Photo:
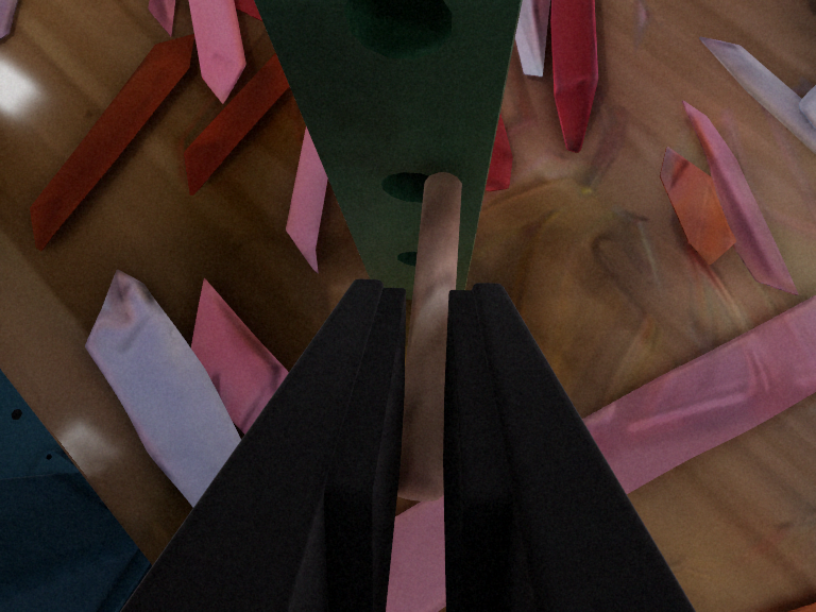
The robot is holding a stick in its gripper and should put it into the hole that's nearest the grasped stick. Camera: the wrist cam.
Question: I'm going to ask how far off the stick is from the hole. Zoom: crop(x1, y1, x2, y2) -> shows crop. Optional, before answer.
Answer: crop(310, 50, 580, 320)
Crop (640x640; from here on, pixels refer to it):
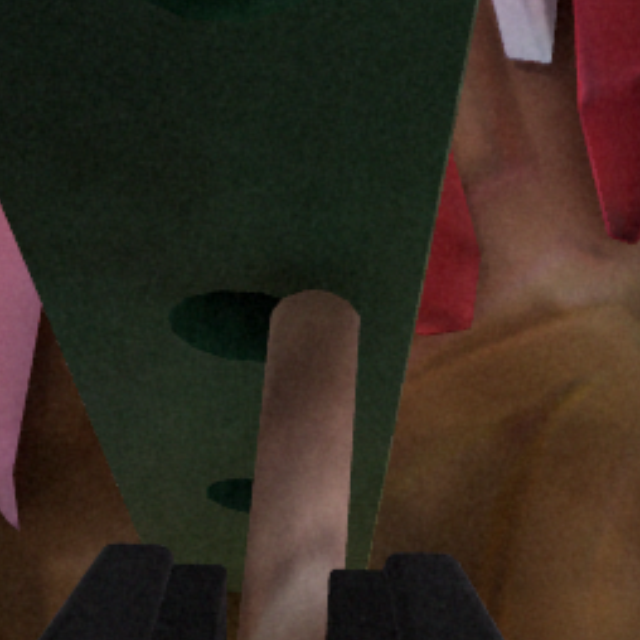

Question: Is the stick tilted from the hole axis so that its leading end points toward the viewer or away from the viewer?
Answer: Away

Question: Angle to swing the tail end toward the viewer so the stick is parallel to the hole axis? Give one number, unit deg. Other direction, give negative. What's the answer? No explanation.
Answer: -15.5
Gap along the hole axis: 2 mm
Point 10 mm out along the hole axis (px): (232, 440)
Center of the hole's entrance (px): (244, 328)

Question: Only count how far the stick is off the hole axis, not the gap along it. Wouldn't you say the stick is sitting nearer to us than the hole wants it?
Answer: Yes

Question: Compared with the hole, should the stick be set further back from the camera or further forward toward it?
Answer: Further back
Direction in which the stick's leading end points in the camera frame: [0.09, -0.87, 0.49]
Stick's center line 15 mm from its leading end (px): (302, 475)
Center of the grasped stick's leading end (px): (315, 315)
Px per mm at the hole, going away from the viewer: 5.4
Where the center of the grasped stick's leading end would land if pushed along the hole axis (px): (318, 287)
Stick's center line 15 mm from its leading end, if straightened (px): (297, 500)

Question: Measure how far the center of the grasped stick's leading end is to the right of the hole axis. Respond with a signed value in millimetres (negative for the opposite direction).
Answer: +6

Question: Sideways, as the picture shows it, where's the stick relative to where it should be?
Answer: Too far right
